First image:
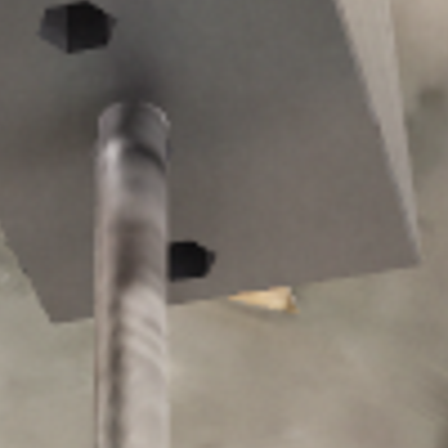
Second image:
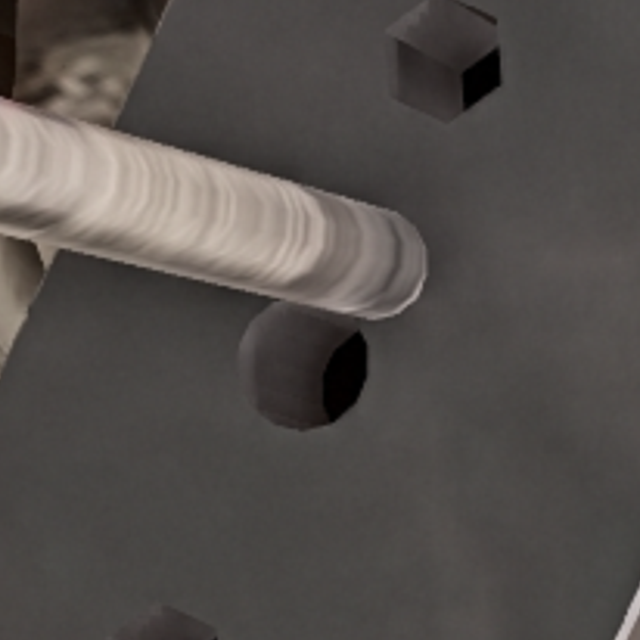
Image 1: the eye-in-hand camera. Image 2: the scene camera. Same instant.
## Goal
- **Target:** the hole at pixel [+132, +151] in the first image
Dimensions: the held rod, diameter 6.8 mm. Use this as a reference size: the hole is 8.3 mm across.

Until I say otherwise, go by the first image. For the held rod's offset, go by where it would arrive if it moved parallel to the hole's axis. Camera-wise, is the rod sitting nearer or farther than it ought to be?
nearer
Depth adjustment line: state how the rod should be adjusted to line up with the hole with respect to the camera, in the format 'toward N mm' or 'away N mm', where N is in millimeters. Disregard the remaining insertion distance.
away 7.6 mm
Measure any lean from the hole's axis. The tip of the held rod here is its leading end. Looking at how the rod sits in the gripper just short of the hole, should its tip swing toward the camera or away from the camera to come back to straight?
Its tip should swing 3° away from the camera.
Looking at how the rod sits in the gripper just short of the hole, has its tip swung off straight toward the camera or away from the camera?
Its tip has swung 3° toward the camera.
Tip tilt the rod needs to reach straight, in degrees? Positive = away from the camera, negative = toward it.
+3°
